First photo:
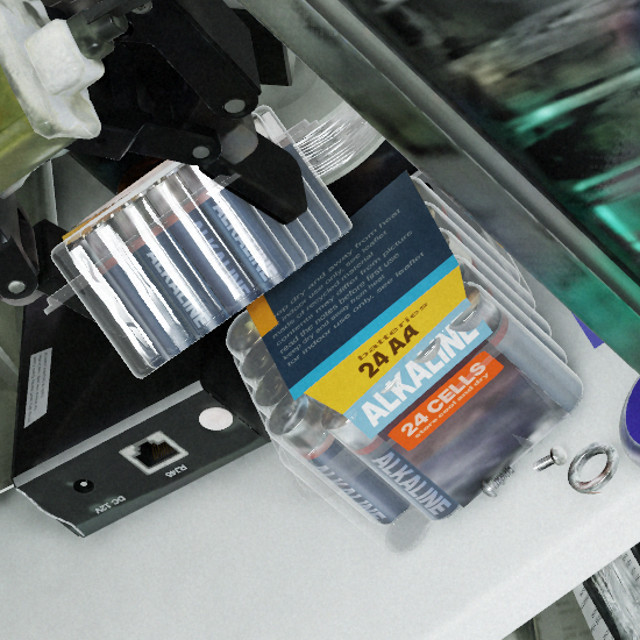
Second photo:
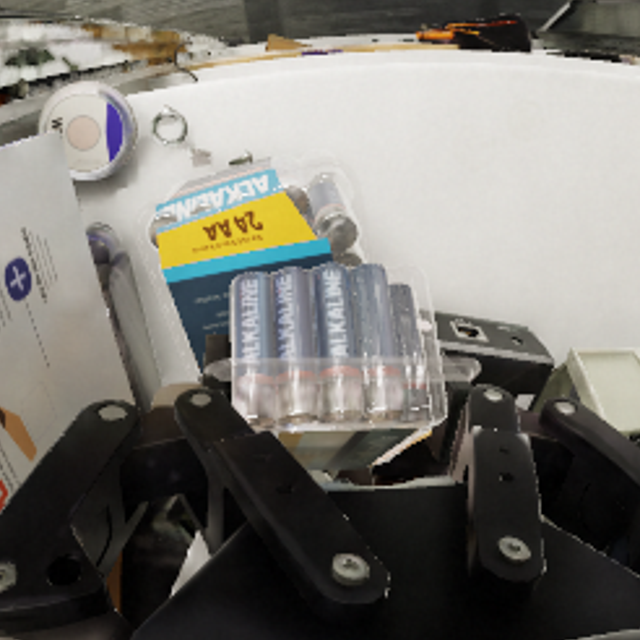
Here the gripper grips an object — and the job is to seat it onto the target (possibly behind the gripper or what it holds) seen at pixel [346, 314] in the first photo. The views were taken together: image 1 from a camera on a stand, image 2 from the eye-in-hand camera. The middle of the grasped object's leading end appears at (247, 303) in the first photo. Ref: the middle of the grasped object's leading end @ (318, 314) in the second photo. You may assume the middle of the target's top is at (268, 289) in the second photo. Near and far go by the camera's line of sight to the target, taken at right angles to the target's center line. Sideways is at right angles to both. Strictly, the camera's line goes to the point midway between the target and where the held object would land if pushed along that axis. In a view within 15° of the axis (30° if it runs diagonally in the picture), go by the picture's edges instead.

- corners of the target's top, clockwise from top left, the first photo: (218, 329), (405, 164), (481, 299), (285, 470)
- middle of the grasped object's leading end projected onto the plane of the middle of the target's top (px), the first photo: (301, 350)
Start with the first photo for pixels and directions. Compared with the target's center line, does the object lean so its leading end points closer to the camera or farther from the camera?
closer
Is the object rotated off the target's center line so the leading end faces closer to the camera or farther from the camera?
closer
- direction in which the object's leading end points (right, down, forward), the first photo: [0.58, 0.82, 0.04]
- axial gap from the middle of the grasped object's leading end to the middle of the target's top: 0.024 m
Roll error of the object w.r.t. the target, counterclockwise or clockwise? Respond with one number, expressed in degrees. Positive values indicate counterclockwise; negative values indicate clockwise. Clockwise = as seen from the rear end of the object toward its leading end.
-16
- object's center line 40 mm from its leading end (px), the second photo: (326, 438)
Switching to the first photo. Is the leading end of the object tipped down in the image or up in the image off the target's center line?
down
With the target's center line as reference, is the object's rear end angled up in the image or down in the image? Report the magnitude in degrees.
up, 13°
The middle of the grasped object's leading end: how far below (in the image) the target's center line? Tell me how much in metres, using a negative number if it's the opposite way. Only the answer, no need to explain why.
+0.016
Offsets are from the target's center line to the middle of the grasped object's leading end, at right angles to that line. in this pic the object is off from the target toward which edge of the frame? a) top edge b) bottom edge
b
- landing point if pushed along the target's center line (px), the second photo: (313, 282)
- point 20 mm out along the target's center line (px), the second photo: (267, 315)
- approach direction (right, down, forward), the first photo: [0.61, 0.53, 0.58]
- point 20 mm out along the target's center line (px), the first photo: (301, 275)
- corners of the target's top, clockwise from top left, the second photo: (141, 222), (346, 171), (379, 351), (203, 386)
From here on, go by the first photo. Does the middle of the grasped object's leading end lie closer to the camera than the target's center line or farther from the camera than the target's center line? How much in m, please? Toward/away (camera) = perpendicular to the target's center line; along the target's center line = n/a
farther, 0.005 m
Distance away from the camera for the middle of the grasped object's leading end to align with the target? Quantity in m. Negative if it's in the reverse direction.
-0.005
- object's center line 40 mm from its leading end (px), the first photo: (163, 184)
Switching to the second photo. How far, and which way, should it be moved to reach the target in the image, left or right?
16 mm left
